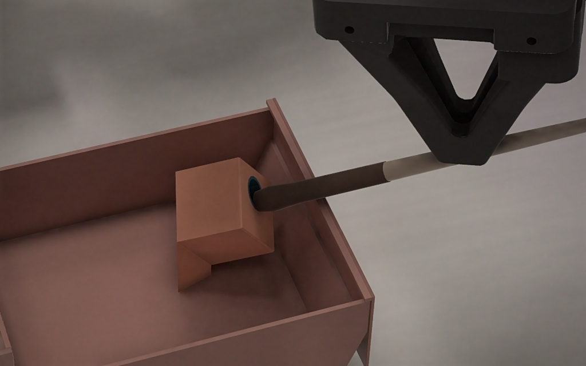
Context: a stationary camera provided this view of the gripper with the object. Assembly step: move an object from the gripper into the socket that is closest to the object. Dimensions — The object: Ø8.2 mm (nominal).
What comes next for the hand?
Swing the object's tail end 4° away from the viewer, pivoting on its leading end. Shift the object 2.8 mm toward the top of the picture and 0.6 mm away from the viewer. Then push it straight in.
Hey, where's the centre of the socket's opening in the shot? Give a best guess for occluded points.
(255, 193)
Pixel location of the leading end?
(258, 201)
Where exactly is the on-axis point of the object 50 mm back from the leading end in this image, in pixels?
(400, 168)
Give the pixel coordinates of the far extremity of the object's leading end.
(263, 200)
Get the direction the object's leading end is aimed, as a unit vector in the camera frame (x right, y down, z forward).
[-0.88, 0.21, 0.43]
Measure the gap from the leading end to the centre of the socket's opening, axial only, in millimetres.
0.6 mm
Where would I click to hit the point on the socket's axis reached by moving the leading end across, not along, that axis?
(257, 193)
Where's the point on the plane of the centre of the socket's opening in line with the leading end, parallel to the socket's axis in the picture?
(256, 202)
